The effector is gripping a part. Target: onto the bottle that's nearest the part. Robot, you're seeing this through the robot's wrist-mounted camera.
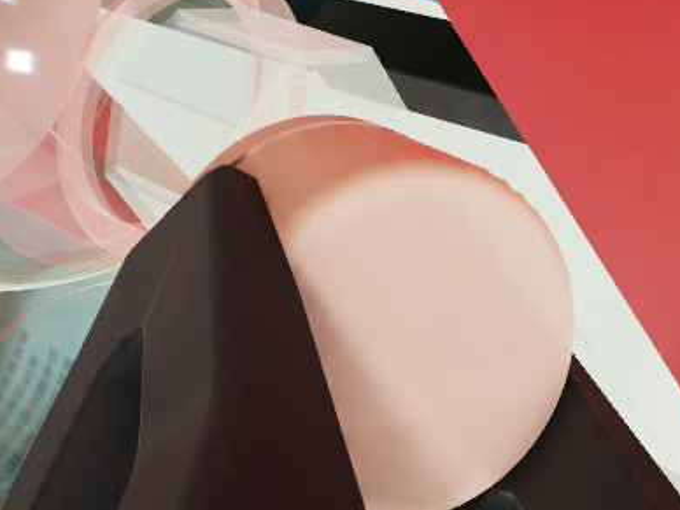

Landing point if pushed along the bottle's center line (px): (254, 253)
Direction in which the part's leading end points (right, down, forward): [-0.36, -0.17, 0.92]
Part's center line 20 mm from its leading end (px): (415, 348)
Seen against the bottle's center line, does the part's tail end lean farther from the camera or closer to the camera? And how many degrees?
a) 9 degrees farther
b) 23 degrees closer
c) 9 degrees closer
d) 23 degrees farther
b
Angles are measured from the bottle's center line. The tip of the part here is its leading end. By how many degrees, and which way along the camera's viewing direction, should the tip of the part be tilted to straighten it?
23° toward the camera
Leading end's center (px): (315, 282)
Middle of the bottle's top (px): (318, 167)
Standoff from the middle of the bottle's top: 8.0 mm
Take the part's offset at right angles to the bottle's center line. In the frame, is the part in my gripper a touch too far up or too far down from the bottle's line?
down
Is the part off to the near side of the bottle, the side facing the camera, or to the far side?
near
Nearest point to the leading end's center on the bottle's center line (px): (380, 193)
